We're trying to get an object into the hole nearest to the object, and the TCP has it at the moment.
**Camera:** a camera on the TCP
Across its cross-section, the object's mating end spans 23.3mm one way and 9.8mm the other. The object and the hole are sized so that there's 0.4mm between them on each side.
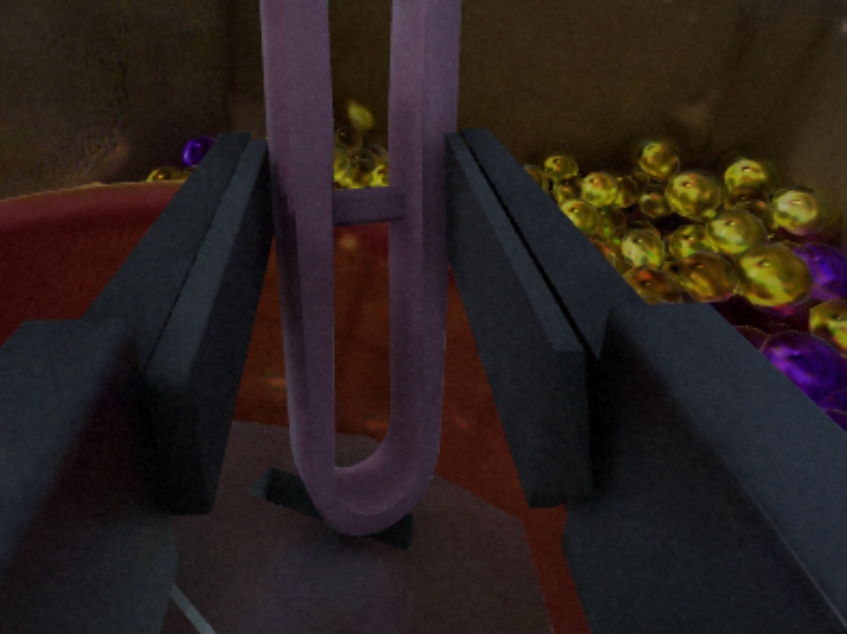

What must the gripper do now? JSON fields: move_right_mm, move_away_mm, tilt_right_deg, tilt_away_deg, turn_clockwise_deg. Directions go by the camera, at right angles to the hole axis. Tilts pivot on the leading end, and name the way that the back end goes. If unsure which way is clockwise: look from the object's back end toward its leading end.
{"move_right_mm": -4.7, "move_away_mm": 2.7, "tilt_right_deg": 12, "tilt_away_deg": 16, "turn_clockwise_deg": 36}
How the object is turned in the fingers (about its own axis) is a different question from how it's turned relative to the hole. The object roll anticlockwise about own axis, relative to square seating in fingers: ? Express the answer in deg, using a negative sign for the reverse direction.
22
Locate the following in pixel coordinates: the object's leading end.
(365,508)
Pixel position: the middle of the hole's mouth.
(333,504)
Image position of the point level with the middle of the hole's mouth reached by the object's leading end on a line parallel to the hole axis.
(362,523)
